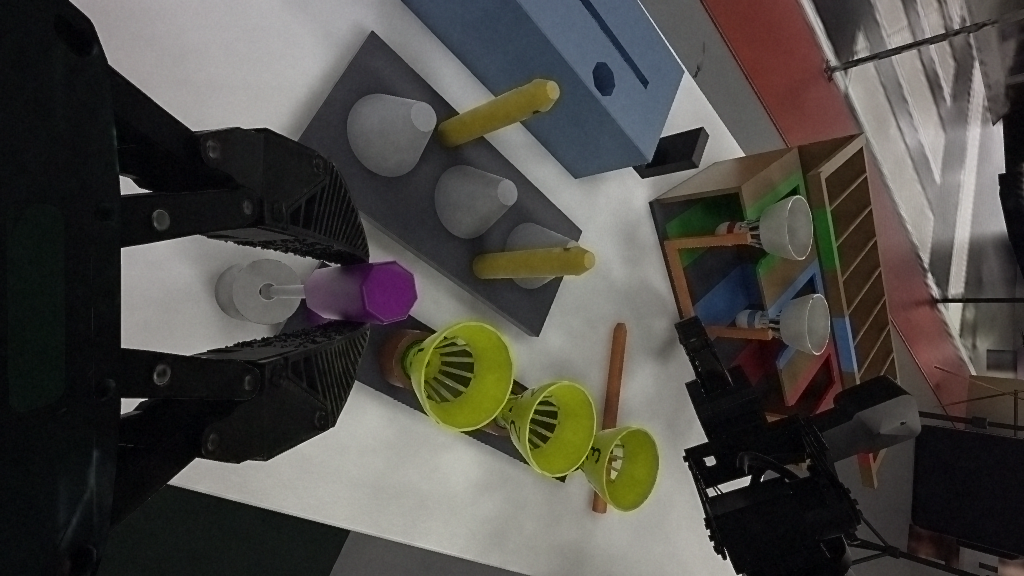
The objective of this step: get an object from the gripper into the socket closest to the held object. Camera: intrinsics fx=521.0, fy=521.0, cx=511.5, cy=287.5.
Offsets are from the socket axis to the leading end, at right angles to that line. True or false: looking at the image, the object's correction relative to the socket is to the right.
True

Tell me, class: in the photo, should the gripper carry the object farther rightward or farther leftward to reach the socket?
It should carry it farther rightward.

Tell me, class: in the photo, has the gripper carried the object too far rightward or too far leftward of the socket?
It has carried it too far leftward.
